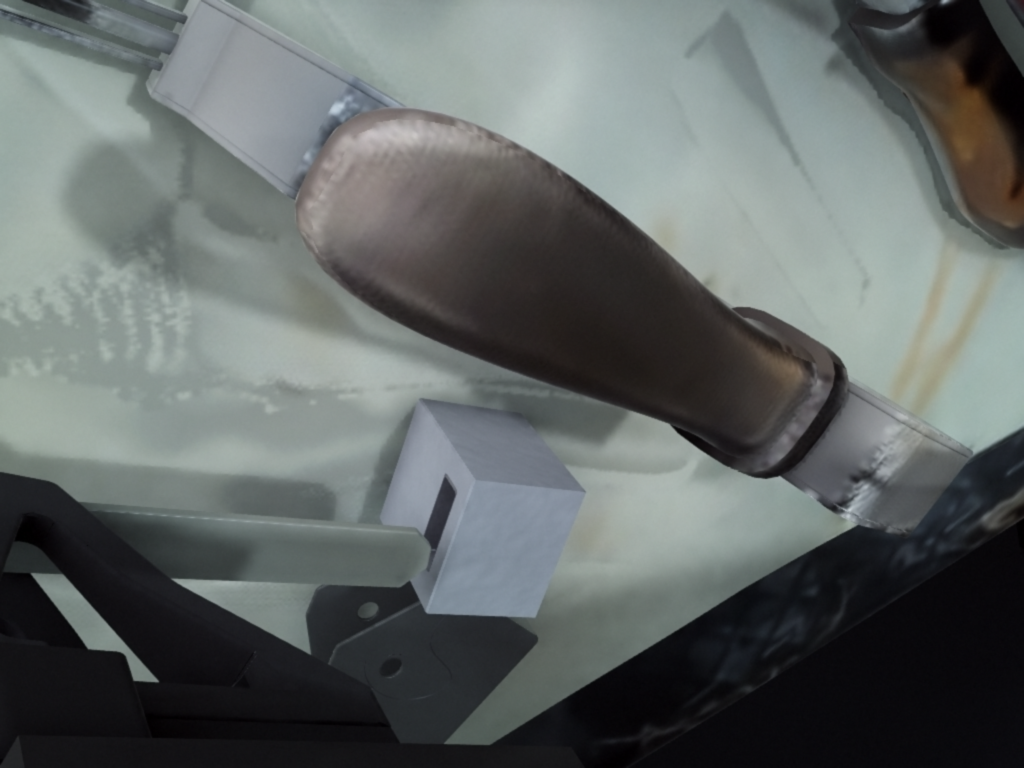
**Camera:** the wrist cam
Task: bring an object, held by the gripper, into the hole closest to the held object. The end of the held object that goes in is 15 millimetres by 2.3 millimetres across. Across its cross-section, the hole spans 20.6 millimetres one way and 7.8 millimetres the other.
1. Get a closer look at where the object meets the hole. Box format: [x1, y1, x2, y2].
[150, 380, 520, 750]
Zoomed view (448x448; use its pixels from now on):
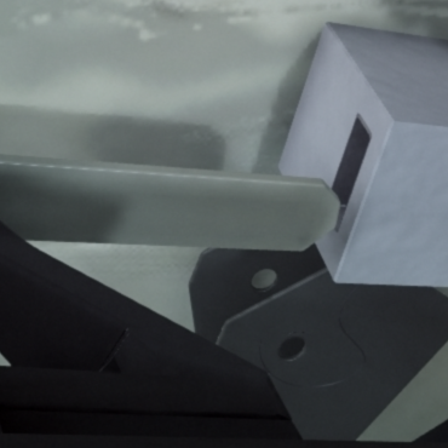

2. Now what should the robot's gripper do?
Tilt the object's tail end 2.2 degrees away from the camera, pivoting on its leading end. Roll it 4.4 degrees counterclockwise, as seen from its tail end. Move the object 7.9 mm up in the image and 9.7 mm away from the camera. Then guide it straight in.
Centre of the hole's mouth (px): [347, 172]
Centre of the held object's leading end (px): [337, 215]
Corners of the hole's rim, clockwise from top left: [357, 115], [370, 137], [337, 229], [325, 206]
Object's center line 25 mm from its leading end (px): [205, 207]
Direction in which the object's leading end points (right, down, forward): [0.85, 0.14, 0.50]
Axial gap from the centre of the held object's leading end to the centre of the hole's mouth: 5.7 mm
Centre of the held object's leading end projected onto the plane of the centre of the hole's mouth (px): [366, 217]
